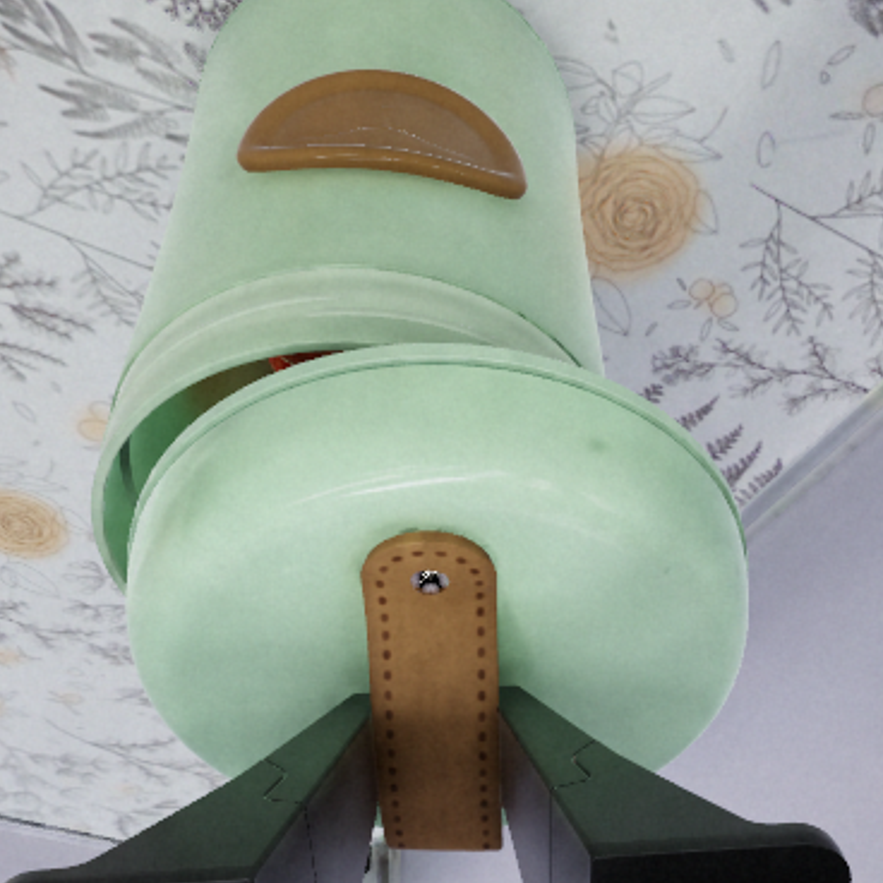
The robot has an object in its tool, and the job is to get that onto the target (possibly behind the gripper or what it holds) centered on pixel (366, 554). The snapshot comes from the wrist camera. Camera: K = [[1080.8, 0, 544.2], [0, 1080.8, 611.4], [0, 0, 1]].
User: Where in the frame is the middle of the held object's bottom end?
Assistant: (445, 589)
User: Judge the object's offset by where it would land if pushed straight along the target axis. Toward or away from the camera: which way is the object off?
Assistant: Toward the camera
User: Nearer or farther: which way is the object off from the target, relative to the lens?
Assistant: Nearer
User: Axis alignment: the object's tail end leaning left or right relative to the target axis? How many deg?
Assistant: 0°
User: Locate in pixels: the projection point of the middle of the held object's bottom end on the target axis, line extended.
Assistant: (363, 614)
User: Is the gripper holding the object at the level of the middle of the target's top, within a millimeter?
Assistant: no
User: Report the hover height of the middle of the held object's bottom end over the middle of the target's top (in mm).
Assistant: 15.5 mm
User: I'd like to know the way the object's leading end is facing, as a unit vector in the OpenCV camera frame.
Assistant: [-0.05, -0.77, 0.64]
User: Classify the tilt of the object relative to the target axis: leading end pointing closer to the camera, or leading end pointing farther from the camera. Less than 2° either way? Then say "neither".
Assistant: neither
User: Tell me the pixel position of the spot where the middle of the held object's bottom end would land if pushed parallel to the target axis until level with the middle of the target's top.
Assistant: (445, 529)
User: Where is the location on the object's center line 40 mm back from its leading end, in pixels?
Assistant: (444, 773)
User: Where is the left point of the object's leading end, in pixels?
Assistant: (135, 578)
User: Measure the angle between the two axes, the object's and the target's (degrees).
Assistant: 1°
